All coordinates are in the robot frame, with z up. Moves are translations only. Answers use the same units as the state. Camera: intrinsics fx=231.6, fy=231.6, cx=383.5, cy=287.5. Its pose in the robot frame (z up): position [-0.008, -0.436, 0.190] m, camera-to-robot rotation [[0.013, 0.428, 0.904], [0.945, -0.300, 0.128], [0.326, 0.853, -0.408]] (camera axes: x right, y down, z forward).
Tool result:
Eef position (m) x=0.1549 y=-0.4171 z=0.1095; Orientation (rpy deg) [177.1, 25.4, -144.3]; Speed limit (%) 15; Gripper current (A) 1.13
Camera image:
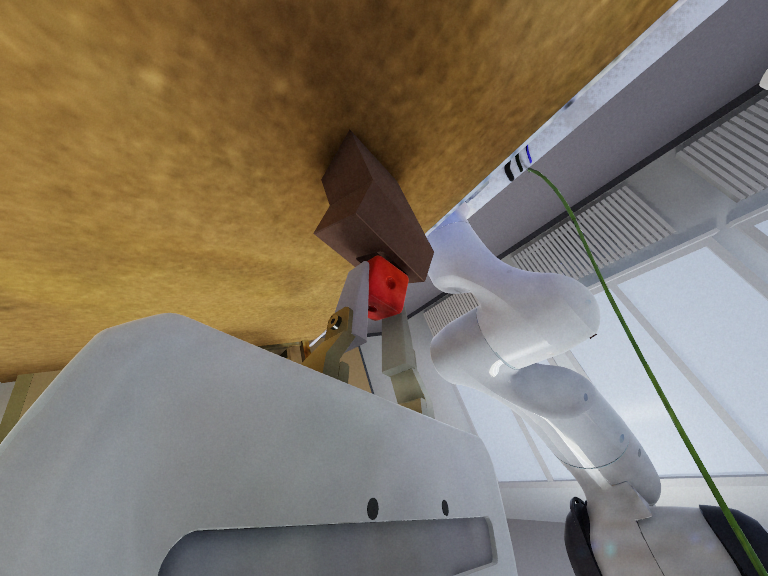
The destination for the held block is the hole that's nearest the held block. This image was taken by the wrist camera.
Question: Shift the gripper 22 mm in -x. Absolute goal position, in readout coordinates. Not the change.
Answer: x=0.1329 y=-0.4171 z=0.1095
